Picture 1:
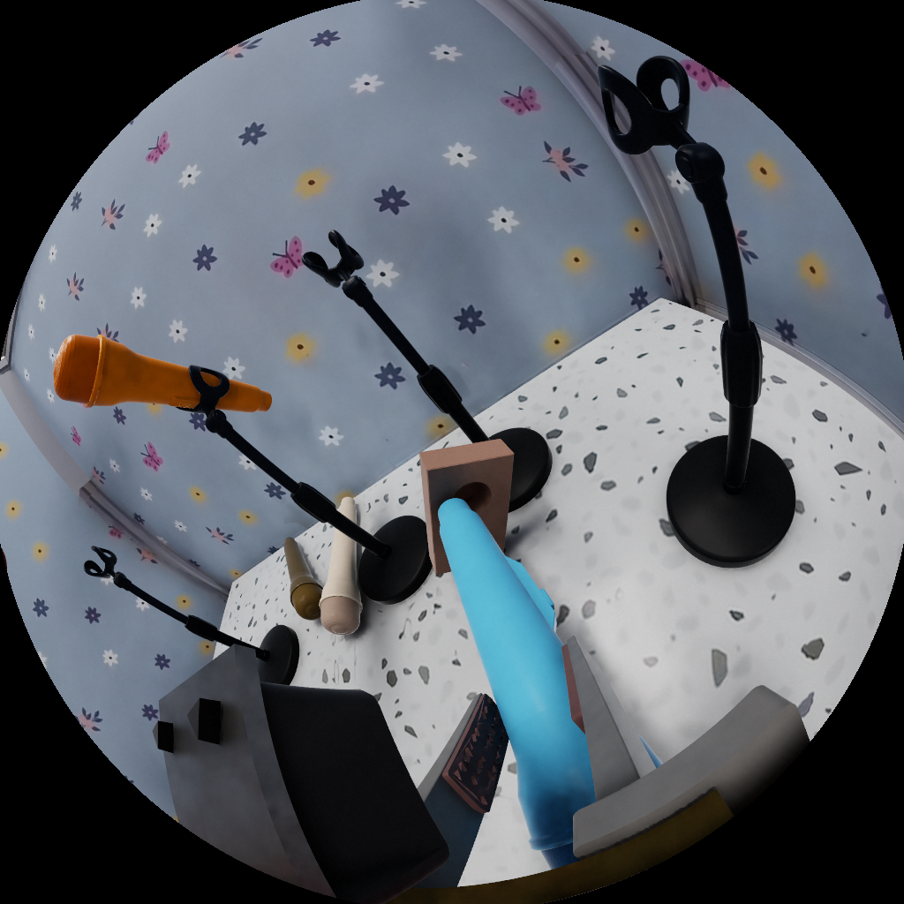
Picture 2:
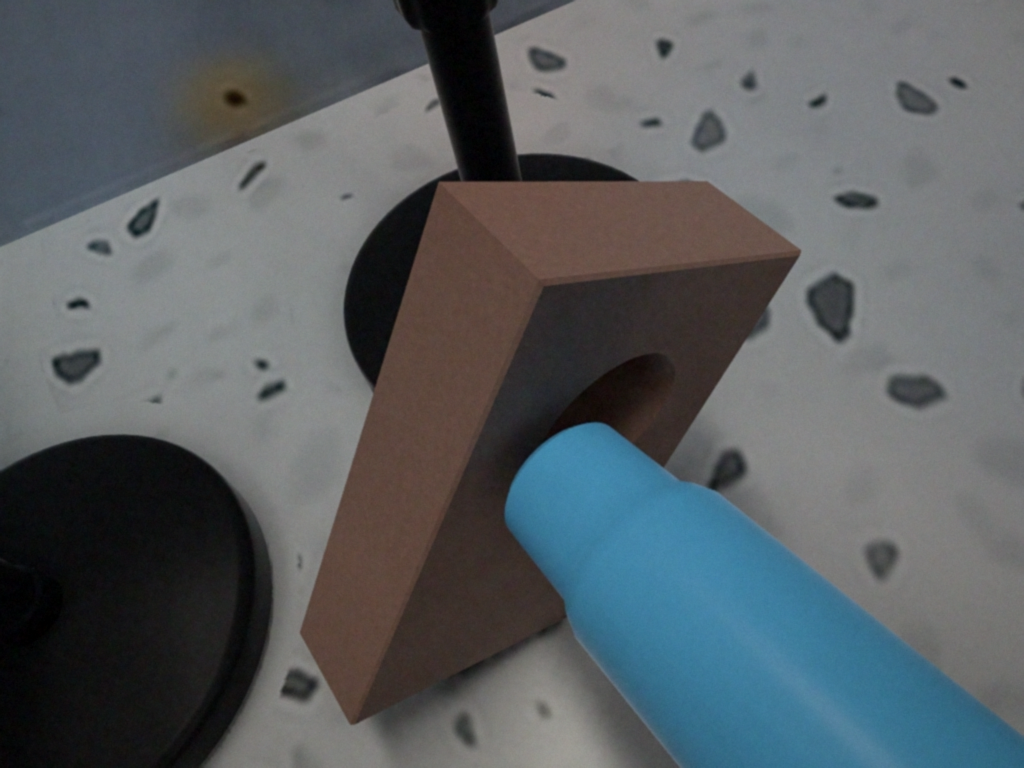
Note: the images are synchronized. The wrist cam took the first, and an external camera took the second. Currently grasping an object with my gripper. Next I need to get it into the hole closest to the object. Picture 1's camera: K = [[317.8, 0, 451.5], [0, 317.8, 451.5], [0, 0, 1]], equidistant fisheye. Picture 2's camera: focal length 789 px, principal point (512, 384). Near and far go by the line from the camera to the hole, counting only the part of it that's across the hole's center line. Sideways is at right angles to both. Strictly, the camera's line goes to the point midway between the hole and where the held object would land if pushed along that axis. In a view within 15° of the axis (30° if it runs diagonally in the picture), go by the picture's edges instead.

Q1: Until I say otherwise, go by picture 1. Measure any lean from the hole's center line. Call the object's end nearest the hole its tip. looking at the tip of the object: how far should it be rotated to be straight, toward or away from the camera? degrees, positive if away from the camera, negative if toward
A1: -8.6°
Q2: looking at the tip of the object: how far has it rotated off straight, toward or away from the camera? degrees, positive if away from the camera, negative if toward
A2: +8.6°
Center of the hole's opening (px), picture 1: (471, 499)
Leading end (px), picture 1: (453, 510)
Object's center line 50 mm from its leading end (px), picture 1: (473, 554)
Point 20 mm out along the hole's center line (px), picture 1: (481, 516)
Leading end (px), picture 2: (557, 476)
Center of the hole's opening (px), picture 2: (607, 422)
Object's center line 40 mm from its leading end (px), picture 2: (749, 666)
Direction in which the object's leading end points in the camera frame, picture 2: [-0.58, -0.54, 0.61]
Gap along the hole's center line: 6.0 mm
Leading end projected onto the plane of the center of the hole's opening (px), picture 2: (535, 450)
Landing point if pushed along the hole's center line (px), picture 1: (450, 505)
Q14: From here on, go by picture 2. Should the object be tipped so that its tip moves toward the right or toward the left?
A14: Its tip should move toward the right.
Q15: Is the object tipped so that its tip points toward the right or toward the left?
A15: Its tip points toward the left.
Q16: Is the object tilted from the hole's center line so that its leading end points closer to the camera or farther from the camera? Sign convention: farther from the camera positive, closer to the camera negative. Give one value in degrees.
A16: 7.5
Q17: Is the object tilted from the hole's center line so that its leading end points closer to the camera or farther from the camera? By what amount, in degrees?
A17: Farther, 7.5 degrees
